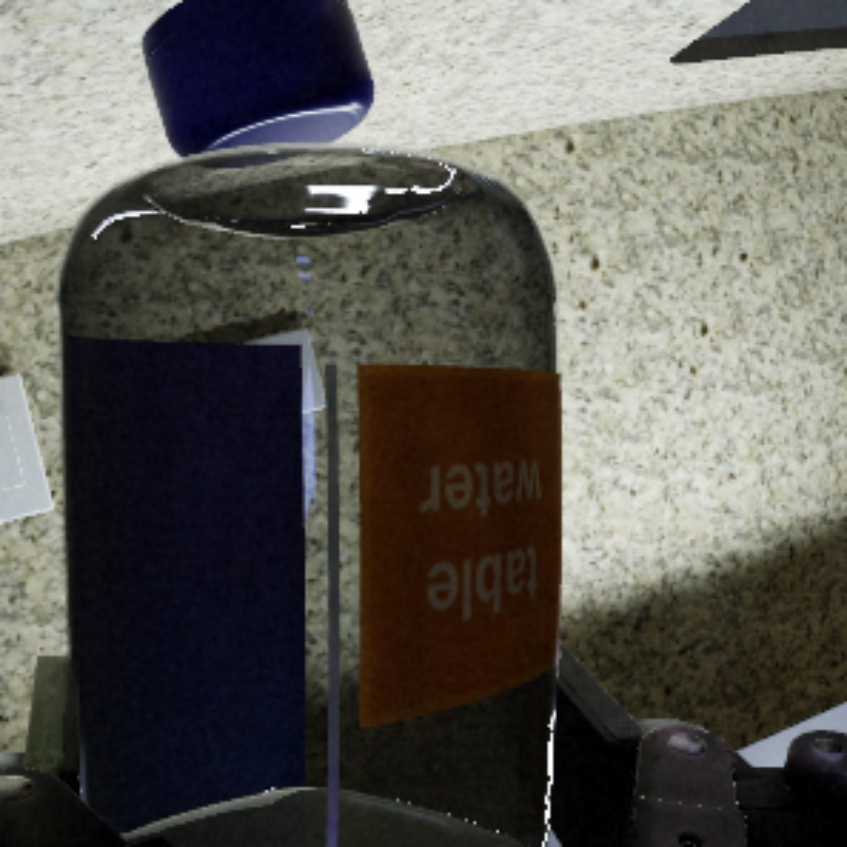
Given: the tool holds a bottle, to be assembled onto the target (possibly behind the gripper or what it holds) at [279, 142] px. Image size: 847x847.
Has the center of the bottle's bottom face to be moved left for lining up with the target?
yes

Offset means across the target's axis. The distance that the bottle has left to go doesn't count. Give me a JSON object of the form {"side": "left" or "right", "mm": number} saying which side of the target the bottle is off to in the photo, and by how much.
{"side": "right", "mm": 1.7}

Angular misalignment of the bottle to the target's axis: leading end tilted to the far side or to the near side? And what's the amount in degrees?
0 deg

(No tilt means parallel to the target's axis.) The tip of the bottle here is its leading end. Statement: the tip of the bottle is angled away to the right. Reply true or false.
true

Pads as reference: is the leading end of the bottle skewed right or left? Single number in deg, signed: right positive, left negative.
0
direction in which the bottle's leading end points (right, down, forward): [-0.02, -1.00, -0.06]
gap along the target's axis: 7.1 mm
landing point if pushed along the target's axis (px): x=291, y=139
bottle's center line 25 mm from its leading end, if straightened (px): x=352, y=356
